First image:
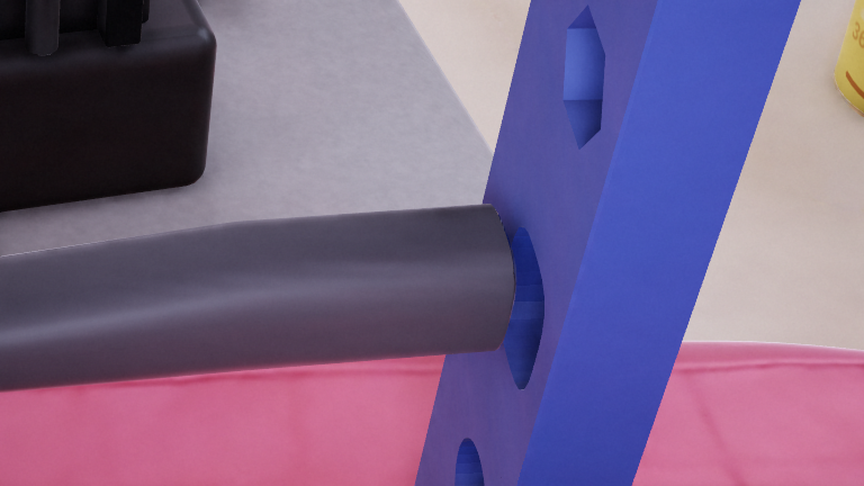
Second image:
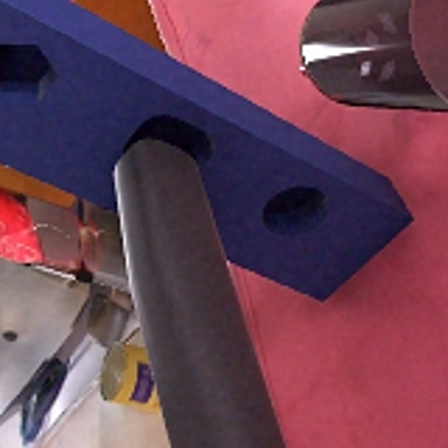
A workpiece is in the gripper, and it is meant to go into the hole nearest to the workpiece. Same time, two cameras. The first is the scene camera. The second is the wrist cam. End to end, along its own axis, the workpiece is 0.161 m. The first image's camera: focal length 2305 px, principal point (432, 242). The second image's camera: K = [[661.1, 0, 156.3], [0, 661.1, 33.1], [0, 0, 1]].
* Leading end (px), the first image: (495, 277)
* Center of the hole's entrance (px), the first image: (521, 308)
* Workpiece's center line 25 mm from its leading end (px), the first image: (357, 286)
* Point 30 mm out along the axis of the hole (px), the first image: (352, 314)
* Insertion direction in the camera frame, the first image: [0.97, -0.03, 0.24]
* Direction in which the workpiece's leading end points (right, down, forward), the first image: [0.96, -0.06, 0.29]
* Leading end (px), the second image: (155, 169)
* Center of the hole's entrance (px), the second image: (169, 150)
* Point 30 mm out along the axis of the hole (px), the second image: (183, 220)
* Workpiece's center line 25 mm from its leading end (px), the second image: (167, 225)
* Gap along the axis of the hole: 4 mm
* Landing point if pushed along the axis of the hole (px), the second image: (154, 161)
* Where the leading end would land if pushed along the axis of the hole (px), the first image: (515, 276)
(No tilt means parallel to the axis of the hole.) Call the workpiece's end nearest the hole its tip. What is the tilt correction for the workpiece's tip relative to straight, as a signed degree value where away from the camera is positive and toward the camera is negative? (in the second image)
-3°
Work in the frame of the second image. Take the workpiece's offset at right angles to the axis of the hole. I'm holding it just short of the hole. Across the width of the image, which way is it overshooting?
To the left.
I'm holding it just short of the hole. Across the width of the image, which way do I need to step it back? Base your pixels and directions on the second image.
To the right.
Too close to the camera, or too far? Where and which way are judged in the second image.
Too far.
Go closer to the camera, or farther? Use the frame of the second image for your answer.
Closer.
